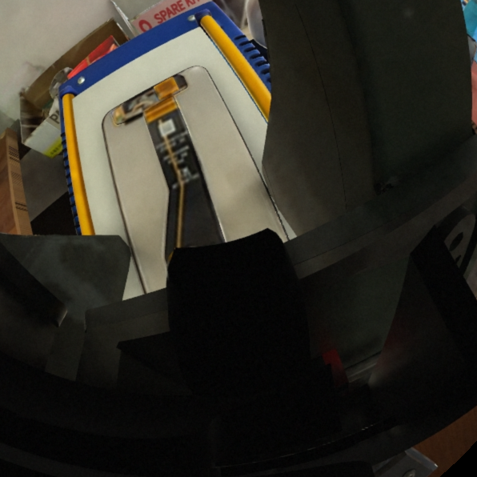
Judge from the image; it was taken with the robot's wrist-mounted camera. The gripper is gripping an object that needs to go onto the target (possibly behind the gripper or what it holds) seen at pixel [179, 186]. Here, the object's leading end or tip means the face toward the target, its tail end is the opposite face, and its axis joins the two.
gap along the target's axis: 3 mm
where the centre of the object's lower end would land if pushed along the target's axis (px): (192, 211)

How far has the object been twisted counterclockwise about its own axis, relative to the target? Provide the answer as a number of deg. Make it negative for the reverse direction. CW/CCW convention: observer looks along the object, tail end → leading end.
-1
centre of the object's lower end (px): (190, 210)
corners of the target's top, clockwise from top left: (69, 96), (204, 22), (371, 334), (150, 404)
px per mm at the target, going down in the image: 1.9
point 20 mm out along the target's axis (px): (164, 173)

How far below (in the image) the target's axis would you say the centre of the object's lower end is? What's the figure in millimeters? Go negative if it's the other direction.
+13

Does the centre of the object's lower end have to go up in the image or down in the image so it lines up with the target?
up

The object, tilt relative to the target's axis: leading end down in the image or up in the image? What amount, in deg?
0°
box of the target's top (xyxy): [69, 22, 371, 404]
